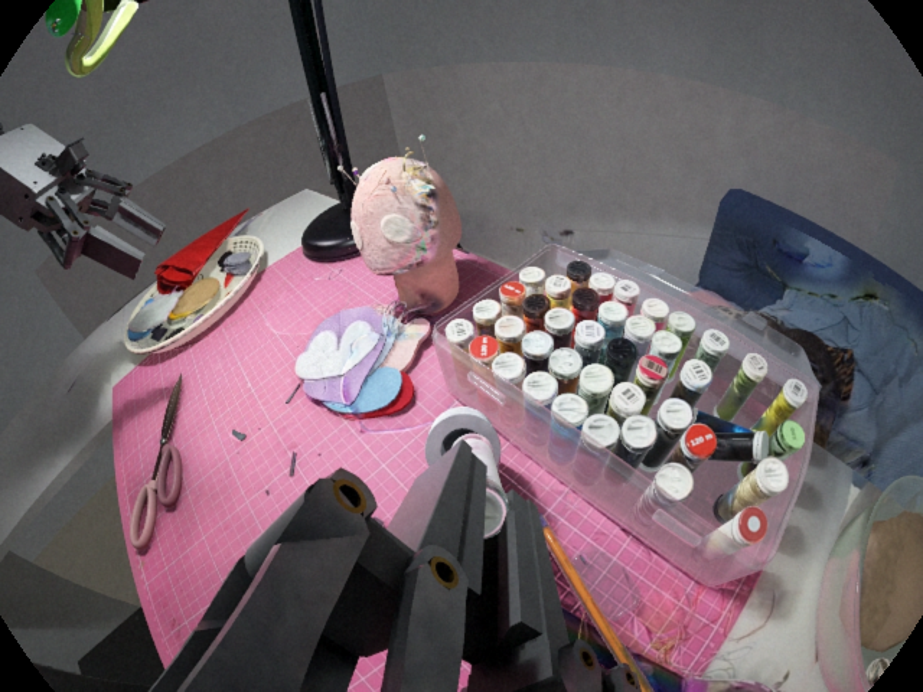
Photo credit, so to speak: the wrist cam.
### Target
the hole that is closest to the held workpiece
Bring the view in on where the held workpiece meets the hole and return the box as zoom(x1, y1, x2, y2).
zoom(370, 390, 520, 540)
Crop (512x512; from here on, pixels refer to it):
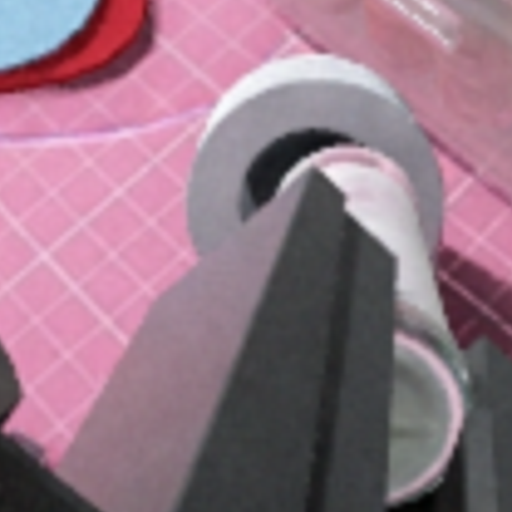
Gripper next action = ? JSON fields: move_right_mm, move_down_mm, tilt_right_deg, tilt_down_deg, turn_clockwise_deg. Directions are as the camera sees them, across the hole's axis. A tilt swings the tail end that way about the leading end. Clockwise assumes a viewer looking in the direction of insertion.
{"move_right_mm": -3.9, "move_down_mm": 0.5, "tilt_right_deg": -1, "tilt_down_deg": -4, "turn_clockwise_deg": 0}
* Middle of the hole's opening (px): x=315, y=206
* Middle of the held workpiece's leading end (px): x=345, y=217
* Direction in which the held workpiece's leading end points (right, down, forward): [-0.02, -0.03, 1.00]
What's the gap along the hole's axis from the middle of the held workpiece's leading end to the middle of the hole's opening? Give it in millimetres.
Can't tell exactly when looking along the axis: roughly 1 to 19 mm. A look from the side would settle it.
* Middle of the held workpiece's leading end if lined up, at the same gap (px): x=316, y=221
